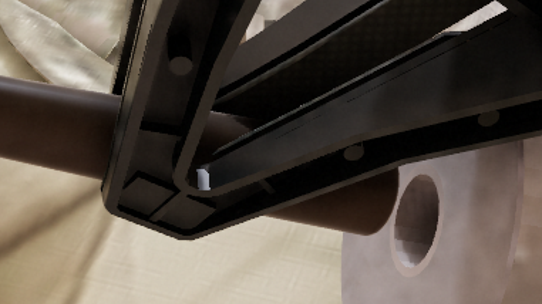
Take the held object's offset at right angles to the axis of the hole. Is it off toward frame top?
Yes
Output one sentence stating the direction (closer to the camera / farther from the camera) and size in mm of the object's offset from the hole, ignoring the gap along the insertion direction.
The object is 4.1 mm closer to the camera.
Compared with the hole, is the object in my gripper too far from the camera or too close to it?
It's too close to the camera.
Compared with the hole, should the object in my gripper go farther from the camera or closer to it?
It should go farther from the camera.
